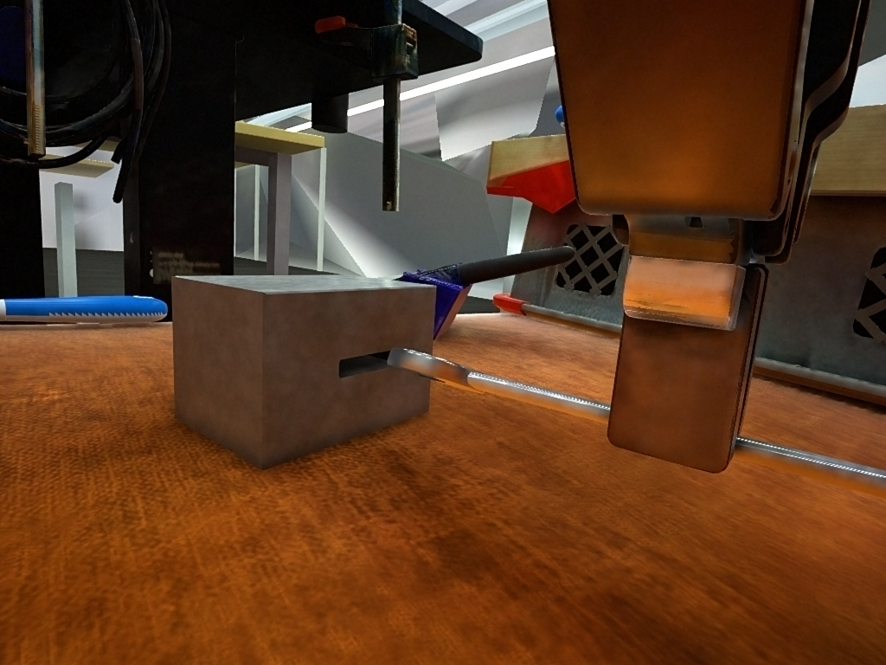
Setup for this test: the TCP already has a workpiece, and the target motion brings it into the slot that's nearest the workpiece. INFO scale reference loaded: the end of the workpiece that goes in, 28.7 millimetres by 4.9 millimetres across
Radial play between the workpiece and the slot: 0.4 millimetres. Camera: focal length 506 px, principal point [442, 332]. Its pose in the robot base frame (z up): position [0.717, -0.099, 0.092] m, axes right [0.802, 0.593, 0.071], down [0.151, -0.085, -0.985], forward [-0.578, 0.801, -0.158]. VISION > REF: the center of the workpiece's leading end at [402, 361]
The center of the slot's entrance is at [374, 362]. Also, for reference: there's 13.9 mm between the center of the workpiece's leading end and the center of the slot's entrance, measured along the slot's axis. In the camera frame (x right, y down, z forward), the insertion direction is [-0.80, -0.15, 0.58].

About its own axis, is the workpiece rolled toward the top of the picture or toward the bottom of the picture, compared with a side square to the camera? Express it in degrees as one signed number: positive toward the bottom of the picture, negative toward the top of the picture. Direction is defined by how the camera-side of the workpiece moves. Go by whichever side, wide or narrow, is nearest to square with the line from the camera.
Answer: -4
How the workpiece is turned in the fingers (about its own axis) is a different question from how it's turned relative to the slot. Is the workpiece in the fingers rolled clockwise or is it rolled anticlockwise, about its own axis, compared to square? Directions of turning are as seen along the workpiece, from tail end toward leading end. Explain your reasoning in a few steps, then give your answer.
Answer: Across its leading end, its midline runs from [400, 369] to [405, 354]
Square in the fingers, that would run from [402, 369] to [403, 353]
So it's rolled about 21° clockwise
So: Clockwise
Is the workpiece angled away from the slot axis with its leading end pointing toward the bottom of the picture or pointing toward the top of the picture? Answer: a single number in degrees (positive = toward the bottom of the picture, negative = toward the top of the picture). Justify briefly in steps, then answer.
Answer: Leading end at [402, 361]
50 mm back along its center line: [560, 401]
If it were straight, that would be at [561, 400]
The difference has a component of 1.5 px toward the bottom of the picture
At about 4.23 px/mm, that's 1.5 / 4.23 = 0.4 mm
Its tail end leans asin(0.4 / 50) = 0° that way
So: 0
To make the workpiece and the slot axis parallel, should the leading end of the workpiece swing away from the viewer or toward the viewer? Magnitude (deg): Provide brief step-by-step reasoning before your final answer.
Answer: If it were straight, the workpiece would be seen about 51° from end-on
It's seen about 50° from end-on
Its tail end leans 51 - 50 = 1° toward the viewer, so its leading end points away from the viewer
So: Toward, 1°
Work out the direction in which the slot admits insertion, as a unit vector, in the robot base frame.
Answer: [-1.00, 0.00, 0.00]
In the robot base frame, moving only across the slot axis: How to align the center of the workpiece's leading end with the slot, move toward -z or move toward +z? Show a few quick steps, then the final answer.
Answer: Move toward the bottom of the picture ≈ 2.2 mm, along [0.00, -0.29, -0.96]
Move away from the viewer ≈ 3.3 mm, along [0.00, 0.96, -0.29]
z: 2.2 × -0.96 + 3.3 × -0.29 = -3.1 mm
So: -z
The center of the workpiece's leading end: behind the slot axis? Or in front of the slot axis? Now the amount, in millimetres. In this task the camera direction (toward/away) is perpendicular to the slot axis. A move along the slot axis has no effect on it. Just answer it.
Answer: In front, 3.3 mm
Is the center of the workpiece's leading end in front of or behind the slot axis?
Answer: In front
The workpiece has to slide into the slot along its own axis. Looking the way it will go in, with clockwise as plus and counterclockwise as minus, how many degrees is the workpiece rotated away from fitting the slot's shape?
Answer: +22°
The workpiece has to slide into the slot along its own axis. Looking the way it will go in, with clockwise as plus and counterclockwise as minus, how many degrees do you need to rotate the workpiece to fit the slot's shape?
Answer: -22°
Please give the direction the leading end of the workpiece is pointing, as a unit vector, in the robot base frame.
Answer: [-1.00, 0.01, 0.00]
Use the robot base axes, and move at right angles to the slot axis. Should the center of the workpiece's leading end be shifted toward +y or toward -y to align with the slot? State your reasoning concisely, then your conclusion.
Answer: Move toward the bottom of the picture ≈ 2.2 mm, along [0.00, -0.29, -0.96]
Move away from the viewer ≈ 3.3 mm, along [0.00, 0.96, -0.29]
y: 2.2 × -0.29 + 3.3 × 0.96 = 2.5 mm
So: +y
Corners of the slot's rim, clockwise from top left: [339, 359], [405, 347], [404, 364], [338, 378]
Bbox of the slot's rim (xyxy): [338, 347, 405, 378]
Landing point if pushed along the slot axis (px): [369, 353]
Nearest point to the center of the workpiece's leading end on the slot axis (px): [407, 370]
